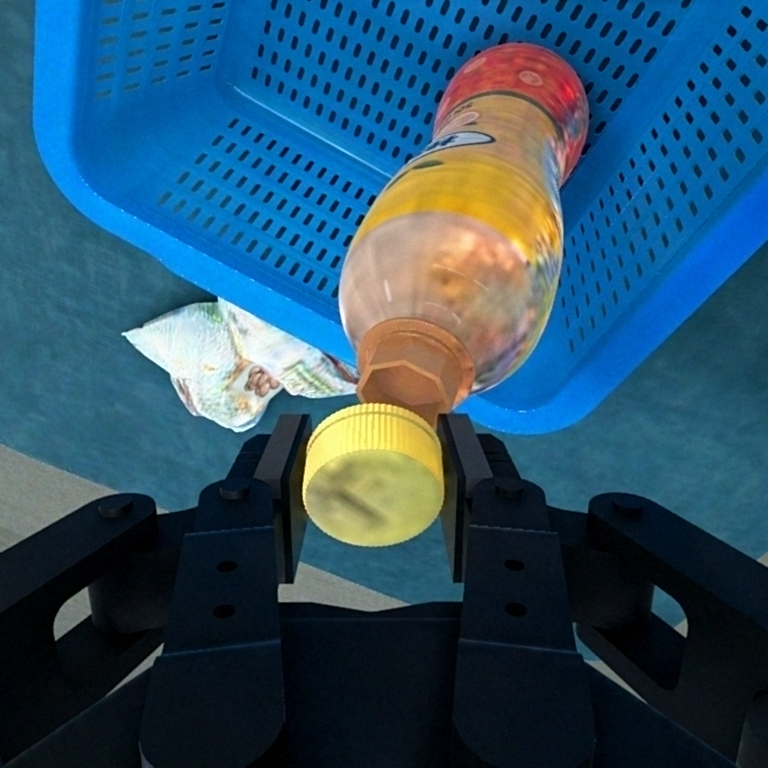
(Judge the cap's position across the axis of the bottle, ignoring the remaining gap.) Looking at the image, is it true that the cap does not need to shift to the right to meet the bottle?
No
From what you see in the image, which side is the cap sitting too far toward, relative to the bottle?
The left
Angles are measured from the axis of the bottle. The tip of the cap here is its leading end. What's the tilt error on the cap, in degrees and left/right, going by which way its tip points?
14° left
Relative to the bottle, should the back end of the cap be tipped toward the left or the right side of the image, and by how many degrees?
Toward the left side, 14 degrees
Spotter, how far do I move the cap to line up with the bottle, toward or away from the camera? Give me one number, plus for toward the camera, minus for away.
-1 mm
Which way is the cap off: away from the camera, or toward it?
toward
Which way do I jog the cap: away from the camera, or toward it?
away
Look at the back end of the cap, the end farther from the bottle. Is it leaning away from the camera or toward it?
Toward it
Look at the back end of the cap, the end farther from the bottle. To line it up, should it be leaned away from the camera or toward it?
Away
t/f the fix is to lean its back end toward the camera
false
